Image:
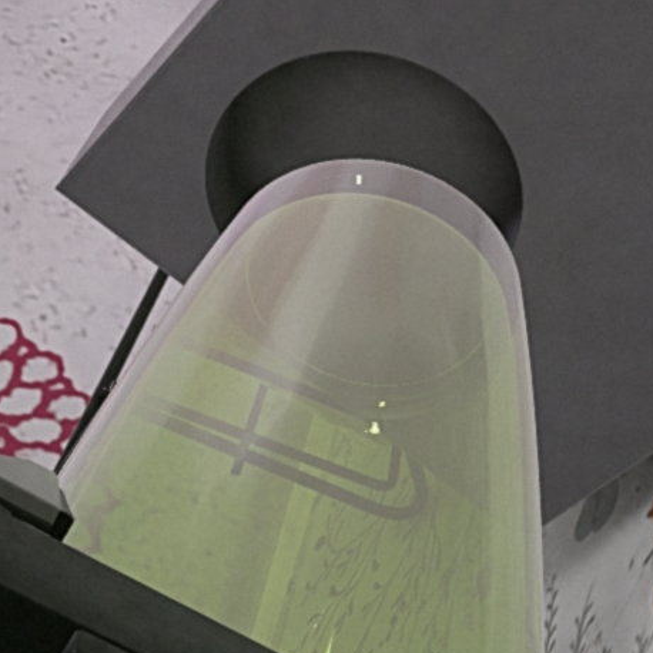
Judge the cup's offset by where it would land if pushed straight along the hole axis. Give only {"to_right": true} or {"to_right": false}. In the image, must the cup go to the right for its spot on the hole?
{"to_right": false}
